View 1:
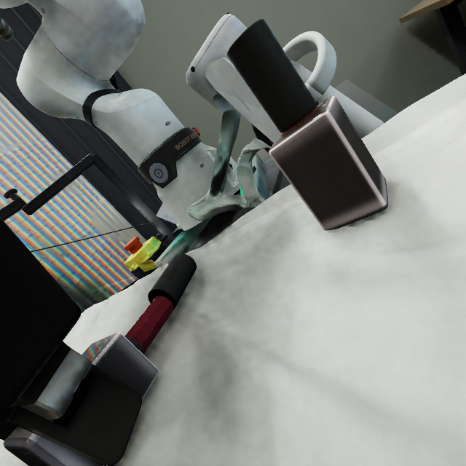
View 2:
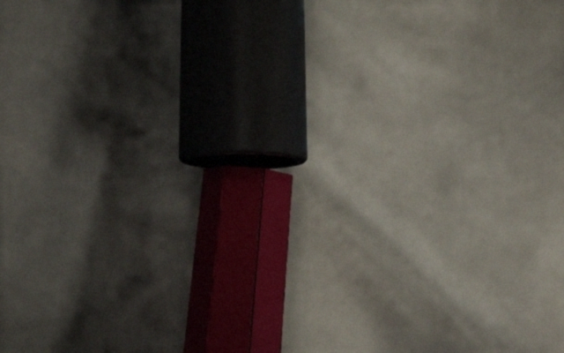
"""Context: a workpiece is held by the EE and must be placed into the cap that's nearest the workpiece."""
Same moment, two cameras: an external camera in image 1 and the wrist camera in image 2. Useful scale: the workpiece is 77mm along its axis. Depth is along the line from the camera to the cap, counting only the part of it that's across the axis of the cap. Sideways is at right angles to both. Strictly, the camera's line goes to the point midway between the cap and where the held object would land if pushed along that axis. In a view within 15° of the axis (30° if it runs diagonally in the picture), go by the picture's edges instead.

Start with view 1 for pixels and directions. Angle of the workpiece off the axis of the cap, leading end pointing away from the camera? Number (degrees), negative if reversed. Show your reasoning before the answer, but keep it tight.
Leading end at (164, 304)
50 mm back along its center line: (99, 390)
If it were straight, that would be at (110, 393)
The difference has a component of 3.9 px farther from the camera
At about 1.11 px/mm, that's 3.9 / 1.11 = 3.5 mm
Its rear end leans asin(3.5 / 50) = 4° that way, so its leading end points closer to the camera
Answer: -4
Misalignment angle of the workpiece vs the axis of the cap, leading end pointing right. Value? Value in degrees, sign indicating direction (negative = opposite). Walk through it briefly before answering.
Leading end at (164, 304)
50 mm back along its center line: (99, 390)
If it were straight, that would be at (110, 393)
The difference has a component of 10.4 px left
At about 2.48 px/mm, that's 10.4 / 2.48 = 4.2 mm
Its rear end leans asin(4.2 / 50) = 5° that way, so its leading end points right
Answer: 5
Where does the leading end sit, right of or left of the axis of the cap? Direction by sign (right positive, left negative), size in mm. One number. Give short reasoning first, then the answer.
Leading end at (164, 304), cap at (161, 300)
Gap along the axis ≈ 1.5 mm
Pushed straight in, it lands at (165, 302)
Its miss has a component of 3.8 px right
Scale that way ≈ 1.81 px/mm
Offset = 3.8 / 1.81 = 2.1 mm
Answer: 2.1
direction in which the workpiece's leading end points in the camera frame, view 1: [0.33, -0.50, 0.80]
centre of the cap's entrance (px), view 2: (244, 162)
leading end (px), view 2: (250, 175)
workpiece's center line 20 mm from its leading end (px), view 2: (236, 326)
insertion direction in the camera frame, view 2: [-0.01, -1.00, 0.10]
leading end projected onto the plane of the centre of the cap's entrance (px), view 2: (250, 164)
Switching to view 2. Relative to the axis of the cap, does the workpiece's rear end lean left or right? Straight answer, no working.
left
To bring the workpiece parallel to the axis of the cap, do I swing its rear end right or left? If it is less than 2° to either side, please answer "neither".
right
